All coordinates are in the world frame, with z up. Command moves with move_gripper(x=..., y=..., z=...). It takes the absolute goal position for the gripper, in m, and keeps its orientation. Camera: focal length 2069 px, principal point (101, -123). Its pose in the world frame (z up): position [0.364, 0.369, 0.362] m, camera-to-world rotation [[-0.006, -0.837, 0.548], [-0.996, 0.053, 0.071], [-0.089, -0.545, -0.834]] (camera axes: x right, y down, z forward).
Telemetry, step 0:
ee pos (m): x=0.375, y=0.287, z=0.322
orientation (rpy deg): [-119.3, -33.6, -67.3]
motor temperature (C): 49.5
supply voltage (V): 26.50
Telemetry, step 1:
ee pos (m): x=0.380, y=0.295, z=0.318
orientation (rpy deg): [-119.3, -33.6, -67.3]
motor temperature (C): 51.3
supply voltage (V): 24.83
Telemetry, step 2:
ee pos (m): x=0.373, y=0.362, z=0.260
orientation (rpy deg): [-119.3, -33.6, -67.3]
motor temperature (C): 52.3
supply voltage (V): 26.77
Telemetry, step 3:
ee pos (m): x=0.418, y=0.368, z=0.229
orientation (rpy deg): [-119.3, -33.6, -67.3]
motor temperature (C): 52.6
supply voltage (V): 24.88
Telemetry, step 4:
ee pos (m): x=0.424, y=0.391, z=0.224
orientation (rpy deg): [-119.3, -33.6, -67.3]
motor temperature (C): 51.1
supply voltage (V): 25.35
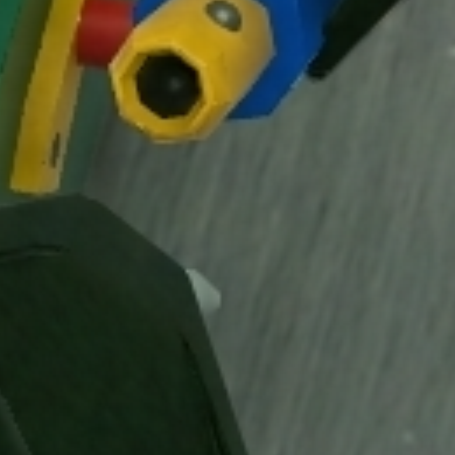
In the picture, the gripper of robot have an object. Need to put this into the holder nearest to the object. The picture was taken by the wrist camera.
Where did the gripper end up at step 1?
x=0.380, y=0.295, z=0.318

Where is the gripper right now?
x=0.424, y=0.391, z=0.224
